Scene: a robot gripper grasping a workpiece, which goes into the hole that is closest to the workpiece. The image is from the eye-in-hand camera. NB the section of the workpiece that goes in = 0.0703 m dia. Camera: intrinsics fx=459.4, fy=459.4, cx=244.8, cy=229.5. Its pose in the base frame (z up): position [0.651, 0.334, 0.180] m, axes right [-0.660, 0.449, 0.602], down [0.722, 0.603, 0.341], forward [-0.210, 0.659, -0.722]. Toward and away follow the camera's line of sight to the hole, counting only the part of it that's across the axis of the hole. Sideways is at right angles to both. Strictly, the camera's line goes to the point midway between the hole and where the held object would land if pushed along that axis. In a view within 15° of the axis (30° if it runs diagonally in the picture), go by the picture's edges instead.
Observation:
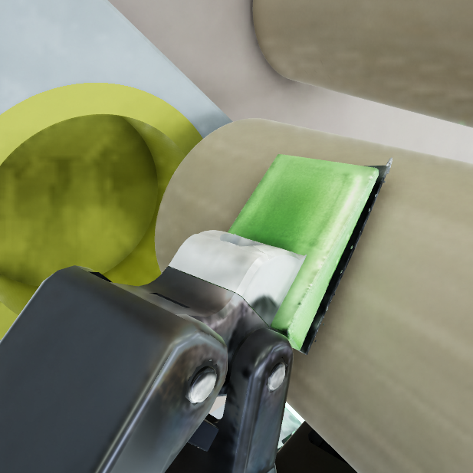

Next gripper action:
Tilt the workpiece's back end 6° toward the camera, pivoting on its leading end. Move the workpiece 28 mm down in the image and 30 mm toward the camera. Then slide it straight in.

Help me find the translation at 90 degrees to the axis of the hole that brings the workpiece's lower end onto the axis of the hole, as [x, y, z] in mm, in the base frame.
[33.3, -23.7, 0.0]

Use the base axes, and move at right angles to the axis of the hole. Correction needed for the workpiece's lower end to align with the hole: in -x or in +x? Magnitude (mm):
+x, 33 mm

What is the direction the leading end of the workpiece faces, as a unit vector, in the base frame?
[0.04, -0.10, -0.99]

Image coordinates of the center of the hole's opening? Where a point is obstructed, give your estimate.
(104, 229)

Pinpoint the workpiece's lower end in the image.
(234, 213)

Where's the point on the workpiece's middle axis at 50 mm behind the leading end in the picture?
(354, 278)

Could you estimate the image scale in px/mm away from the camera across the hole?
2.9

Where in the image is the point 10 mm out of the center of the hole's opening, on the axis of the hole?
(117, 240)

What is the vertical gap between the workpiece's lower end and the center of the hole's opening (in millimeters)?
13 mm

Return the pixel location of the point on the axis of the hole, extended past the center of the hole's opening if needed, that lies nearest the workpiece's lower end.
(121, 244)

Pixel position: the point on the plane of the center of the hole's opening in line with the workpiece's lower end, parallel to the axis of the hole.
(213, 202)

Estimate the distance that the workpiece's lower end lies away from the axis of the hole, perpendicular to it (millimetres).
41 mm
